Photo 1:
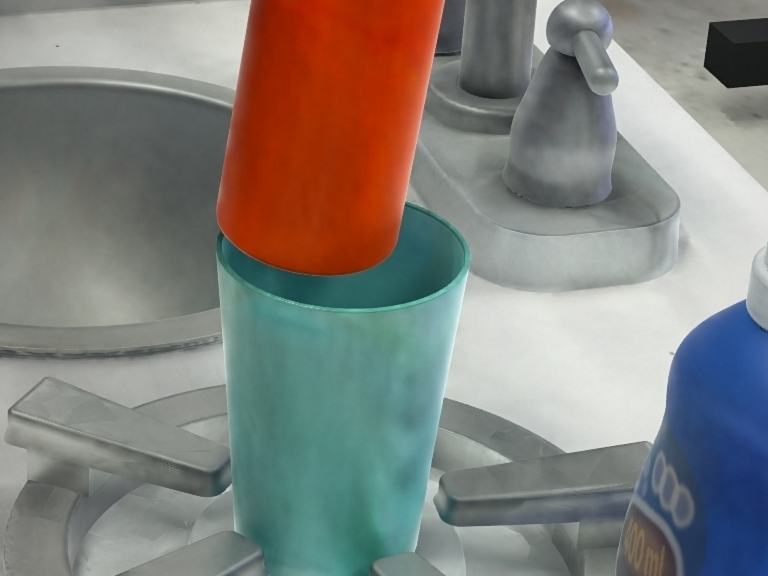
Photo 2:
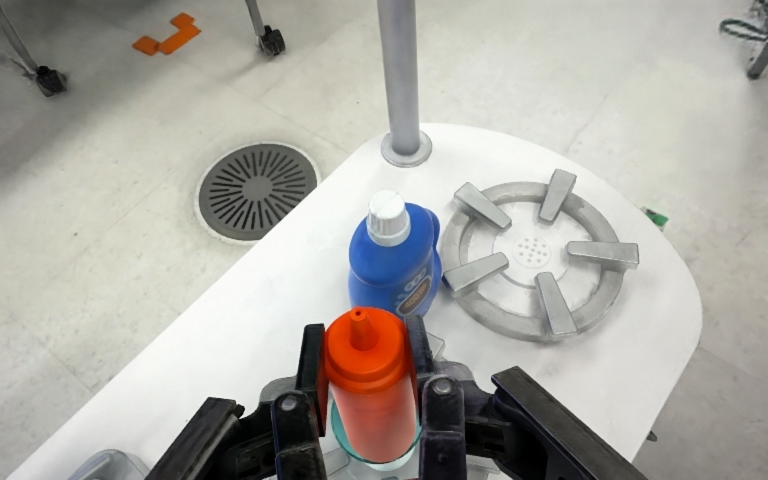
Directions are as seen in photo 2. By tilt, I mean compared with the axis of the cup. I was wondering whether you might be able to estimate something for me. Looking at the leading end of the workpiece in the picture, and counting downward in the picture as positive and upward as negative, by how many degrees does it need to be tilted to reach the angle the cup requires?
-7.3°

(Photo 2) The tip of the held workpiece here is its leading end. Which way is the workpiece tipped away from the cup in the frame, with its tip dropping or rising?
dropping

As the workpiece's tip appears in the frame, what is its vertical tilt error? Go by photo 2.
Tip tilted down

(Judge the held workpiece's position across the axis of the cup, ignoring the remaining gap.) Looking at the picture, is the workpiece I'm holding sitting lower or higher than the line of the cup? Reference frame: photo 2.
lower

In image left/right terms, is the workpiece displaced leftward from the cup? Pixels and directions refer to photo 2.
No
